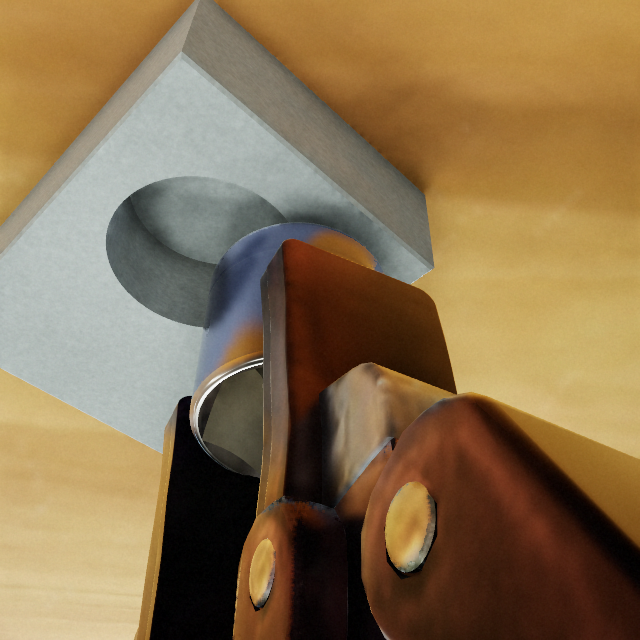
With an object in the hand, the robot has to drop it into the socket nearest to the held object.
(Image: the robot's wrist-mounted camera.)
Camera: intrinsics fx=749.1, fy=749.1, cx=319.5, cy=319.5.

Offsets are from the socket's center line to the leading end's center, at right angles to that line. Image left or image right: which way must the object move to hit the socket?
Image left
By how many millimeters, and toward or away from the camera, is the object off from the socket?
1.1 mm away from the camera.
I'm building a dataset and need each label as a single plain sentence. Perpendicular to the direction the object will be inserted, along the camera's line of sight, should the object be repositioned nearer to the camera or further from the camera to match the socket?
It should be repositioned nearer to the camera.
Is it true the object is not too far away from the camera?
No
